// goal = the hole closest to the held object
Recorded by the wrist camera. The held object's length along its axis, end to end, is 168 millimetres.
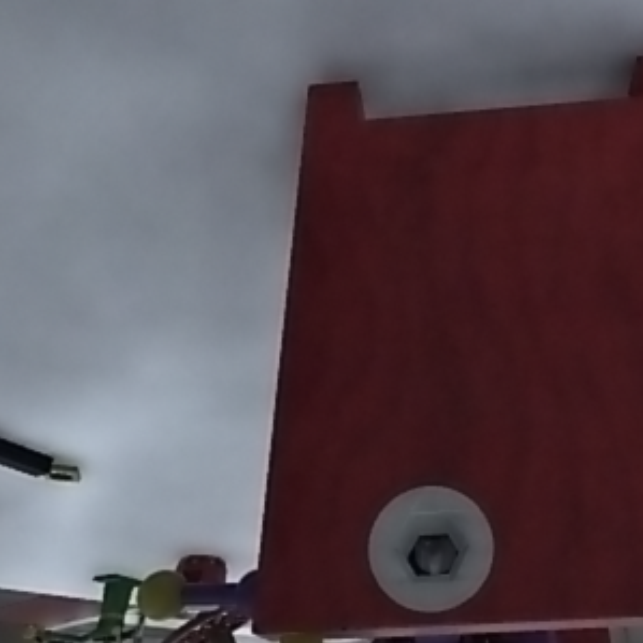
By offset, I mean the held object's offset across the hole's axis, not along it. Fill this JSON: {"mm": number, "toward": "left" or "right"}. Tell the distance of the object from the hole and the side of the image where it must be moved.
{"mm": 1.1, "toward": "left"}
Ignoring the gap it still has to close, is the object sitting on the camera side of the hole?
No
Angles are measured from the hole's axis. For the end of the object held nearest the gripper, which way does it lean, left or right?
left
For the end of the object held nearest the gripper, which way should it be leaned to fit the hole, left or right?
right
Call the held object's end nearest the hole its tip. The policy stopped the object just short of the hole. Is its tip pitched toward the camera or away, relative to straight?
Its tip is pitched away from the camera.
